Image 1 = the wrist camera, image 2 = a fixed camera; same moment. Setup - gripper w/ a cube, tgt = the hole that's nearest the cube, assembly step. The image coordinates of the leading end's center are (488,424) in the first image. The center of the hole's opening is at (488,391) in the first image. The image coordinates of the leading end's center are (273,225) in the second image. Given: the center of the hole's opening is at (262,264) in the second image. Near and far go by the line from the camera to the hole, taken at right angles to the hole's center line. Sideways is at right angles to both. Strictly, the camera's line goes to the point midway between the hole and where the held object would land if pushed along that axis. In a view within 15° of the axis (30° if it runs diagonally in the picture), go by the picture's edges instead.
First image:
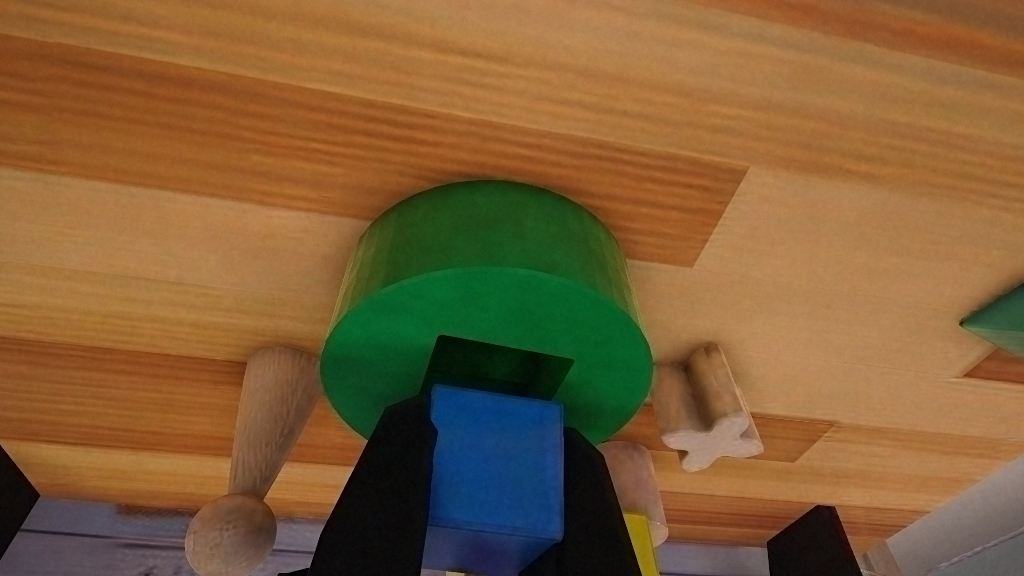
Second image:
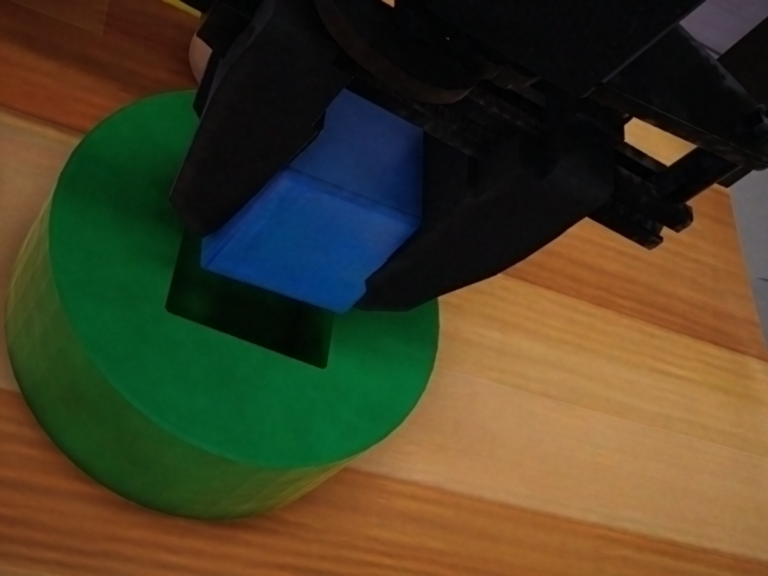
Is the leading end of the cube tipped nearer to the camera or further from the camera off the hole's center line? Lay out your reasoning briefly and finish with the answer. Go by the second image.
Leading end at (273,225)
20 mm back along its center line: (331,161)
If it were straight, that would be at (324,166)
The difference has a component of 9.4 px further from the camera
At about 4.21 px/mm, that's 9.4 / 4.21 = 2.2 mm
Its rear end leans asin(2.2 / 20) = 6° that way, so its leading end points nearer to the camera
Answer: nearer

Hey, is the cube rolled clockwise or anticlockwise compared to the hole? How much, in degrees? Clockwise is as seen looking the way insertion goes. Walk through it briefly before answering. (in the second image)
Across its leading end, its midline runs from (202,199) to (340,249)
Matched to the hole, that would run from (203,192) to (340,256)
So it's rolled about 7° anticlockwise
Answer: 7° anticlockwise

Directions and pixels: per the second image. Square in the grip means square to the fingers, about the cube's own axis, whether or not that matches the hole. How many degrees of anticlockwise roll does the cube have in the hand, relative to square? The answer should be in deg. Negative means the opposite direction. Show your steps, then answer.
Across its leading end, its midline runs from (202,199) to (340,249)
Square in the fingers, that would run from (203,193) to (340,255)
So it's rolled about 6° anticlockwise
Answer: 6

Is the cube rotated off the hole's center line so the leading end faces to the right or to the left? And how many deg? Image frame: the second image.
1° left

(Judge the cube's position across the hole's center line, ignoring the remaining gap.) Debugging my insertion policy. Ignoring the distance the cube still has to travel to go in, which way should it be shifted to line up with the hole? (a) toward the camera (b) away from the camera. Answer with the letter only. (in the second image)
a
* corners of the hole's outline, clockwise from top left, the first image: (438,333), (576,359), (528,437), (410,420)
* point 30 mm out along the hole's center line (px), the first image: (487,516)
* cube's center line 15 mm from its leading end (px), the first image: (482,487)
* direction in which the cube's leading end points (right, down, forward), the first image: [0.06, -0.74, 0.67]
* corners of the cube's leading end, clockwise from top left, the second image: (205,135), (338,187), (343,317), (198,270)
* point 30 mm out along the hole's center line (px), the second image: (339,178)
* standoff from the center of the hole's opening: 6.0 mm
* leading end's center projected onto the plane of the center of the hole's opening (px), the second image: (259,241)
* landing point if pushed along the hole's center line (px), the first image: (488,403)

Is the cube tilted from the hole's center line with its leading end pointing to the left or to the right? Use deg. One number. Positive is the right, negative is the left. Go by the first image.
5

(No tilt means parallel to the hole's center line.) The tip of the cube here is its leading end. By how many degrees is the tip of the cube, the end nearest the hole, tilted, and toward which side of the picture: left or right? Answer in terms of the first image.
5° to the right
